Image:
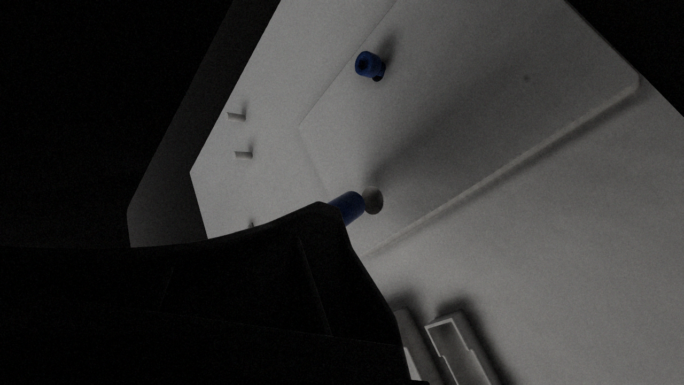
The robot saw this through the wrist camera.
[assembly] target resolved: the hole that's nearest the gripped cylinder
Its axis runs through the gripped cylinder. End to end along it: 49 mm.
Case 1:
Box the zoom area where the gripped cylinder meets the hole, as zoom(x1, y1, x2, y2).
zoom(320, 140, 420, 240)
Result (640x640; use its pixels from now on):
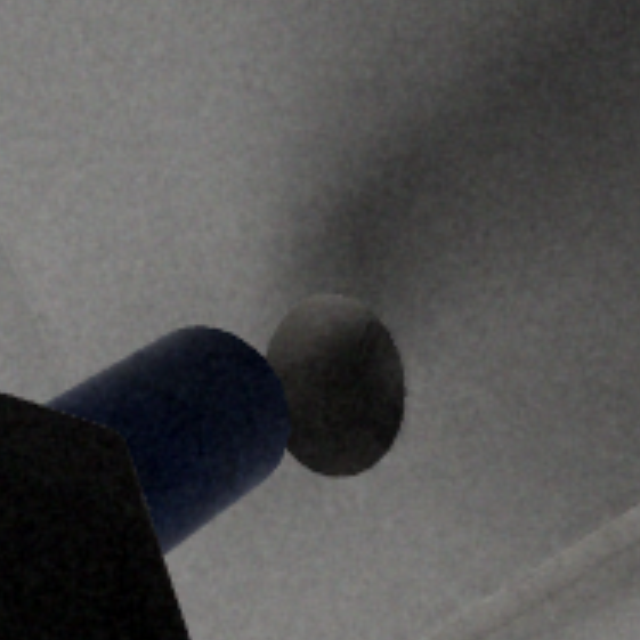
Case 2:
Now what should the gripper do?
Tilt the gripped cylinder's back end 15° toward the top of the picture and 11° further from the camera, pivoting on its leading end. Move the gripped cylinder 1 mm toward the top of the picture and 2 mm nearer to the camera. Then guide it straight in.
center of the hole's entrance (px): (331,386)
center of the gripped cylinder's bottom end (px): (212,409)
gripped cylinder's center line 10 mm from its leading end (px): (155,446)
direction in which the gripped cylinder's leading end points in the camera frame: [0.51, -0.28, 0.81]
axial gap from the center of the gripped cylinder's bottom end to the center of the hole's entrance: 14 mm
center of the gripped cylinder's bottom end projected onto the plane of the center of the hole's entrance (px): (313,398)
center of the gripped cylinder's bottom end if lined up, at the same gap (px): (230,395)
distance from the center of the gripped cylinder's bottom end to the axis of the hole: 2 mm
